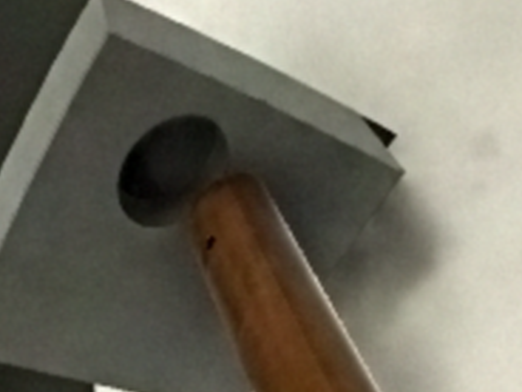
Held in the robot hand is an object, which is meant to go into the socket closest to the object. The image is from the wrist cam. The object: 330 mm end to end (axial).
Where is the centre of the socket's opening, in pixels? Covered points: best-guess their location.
(172, 172)
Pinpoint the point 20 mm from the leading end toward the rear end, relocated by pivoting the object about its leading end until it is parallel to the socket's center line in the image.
(250, 268)
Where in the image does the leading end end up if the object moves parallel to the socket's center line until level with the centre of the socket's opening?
(222, 205)
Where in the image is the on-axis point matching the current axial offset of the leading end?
(174, 175)
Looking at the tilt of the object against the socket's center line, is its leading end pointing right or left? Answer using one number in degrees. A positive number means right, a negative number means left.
-1.1
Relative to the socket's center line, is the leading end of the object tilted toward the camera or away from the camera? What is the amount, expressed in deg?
0.1° away
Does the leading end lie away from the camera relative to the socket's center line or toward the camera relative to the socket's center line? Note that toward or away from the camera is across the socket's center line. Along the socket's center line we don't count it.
Away
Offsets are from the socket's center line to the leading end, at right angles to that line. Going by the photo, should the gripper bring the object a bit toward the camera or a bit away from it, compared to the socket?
A bit toward the camera, 10 mm.
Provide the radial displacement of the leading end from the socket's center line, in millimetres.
11
